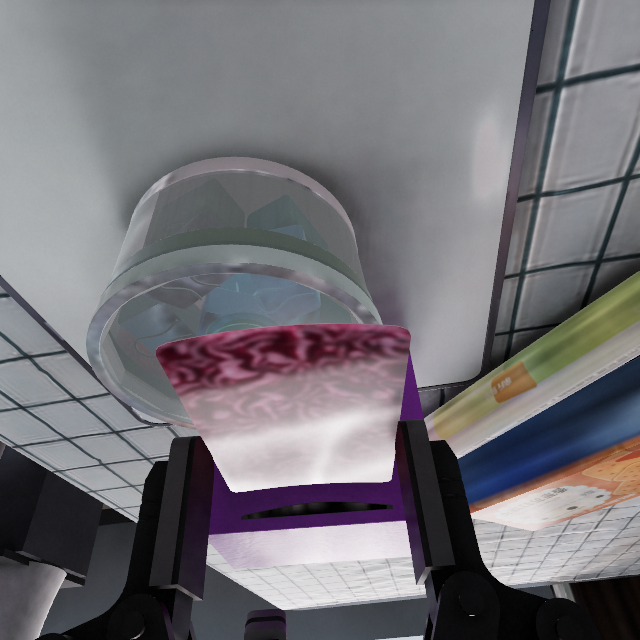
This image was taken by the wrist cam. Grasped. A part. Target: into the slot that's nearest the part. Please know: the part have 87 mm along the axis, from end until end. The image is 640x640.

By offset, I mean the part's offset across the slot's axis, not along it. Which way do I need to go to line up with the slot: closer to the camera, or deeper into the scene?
Deeper into the scene.
